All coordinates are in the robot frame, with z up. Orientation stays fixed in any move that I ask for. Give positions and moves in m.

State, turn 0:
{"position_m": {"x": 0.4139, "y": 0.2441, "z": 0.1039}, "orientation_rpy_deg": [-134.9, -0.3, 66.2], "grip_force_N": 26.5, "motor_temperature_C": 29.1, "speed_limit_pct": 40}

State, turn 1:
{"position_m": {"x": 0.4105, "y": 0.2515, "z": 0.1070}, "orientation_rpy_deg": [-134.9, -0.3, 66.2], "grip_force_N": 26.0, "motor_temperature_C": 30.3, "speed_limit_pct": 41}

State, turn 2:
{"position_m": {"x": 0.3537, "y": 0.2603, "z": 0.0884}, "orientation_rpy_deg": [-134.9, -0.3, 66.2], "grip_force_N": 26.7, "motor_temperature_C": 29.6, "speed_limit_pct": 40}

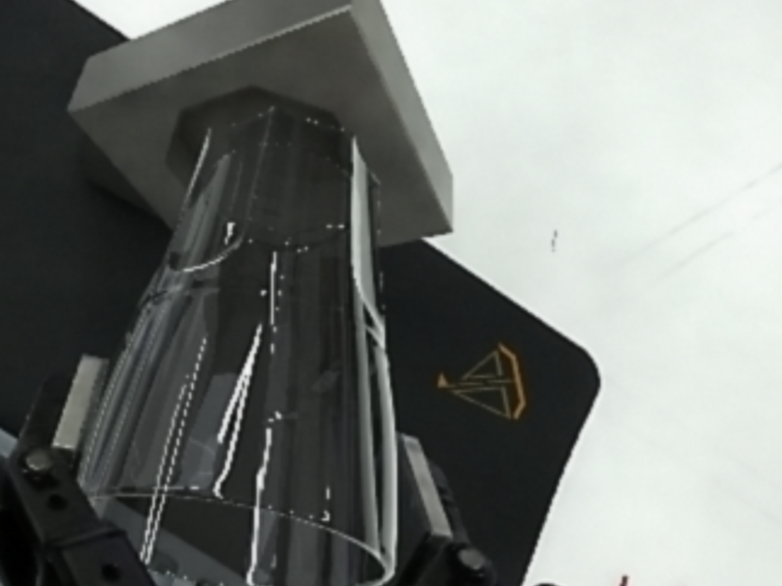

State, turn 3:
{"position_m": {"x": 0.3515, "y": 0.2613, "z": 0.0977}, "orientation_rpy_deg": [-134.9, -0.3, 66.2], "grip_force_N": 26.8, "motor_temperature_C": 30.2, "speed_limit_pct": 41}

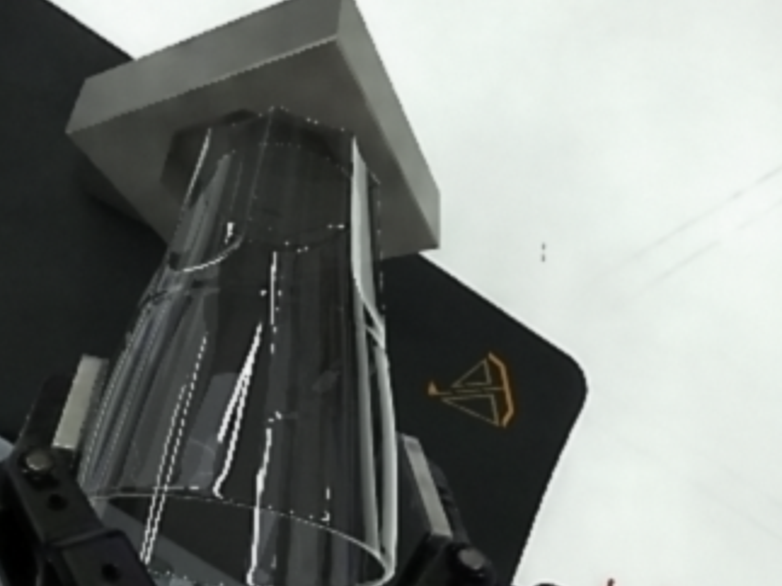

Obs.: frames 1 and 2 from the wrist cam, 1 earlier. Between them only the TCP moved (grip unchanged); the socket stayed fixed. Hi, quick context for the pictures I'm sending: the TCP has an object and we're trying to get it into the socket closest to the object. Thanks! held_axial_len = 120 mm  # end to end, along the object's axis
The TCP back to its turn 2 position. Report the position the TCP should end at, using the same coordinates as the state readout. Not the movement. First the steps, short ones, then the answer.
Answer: Now at {"x": 0.3515, "y": 0.2613, "z": 0.0977}
Move by {"x": 0.0022, "y": -0.0010, "z": -0.0093}
x: 0.3515 + 0.0022 = 0.3537
y: 0.2613 - 0.0010 = 0.2603
z: 0.0977 - 0.0093 = 0.0884
Final answer: {"x": 0.3537, "y": 0.2603, "z": 0.0884}
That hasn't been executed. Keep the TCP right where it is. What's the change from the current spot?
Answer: {"x": 0.0000, "y": 0.0000, "z": 0.0000}
